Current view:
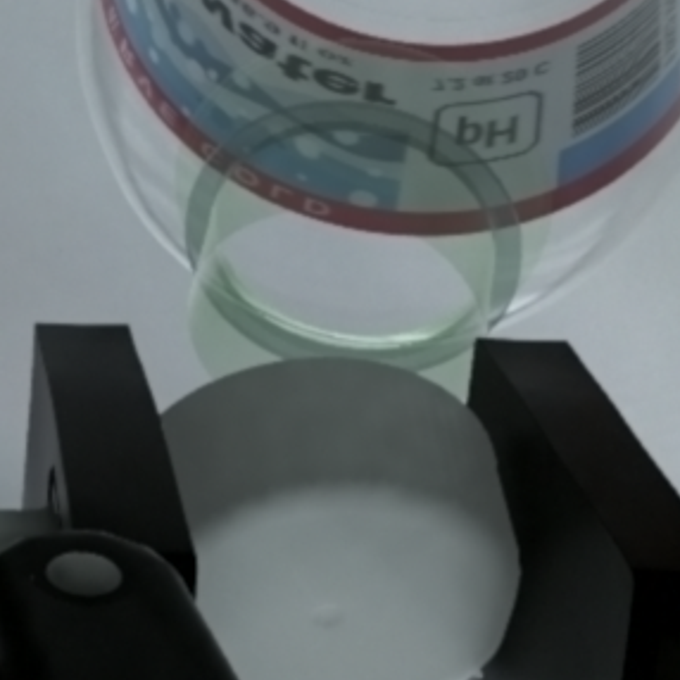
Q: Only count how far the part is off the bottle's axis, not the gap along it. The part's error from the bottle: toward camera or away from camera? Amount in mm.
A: Toward camera, 2 mm.

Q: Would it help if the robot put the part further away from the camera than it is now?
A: Yes

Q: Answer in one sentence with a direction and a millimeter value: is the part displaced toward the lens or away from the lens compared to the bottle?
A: It is displaced 2 mm toward the lens.

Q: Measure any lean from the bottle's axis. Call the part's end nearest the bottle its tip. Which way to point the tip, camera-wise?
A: Away from the camera.

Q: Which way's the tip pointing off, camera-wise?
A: Toward the camera.

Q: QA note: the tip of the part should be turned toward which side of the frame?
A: Right

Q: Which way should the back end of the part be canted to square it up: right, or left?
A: It should be canted left.

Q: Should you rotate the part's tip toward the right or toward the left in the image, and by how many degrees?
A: Toward the right, 16°
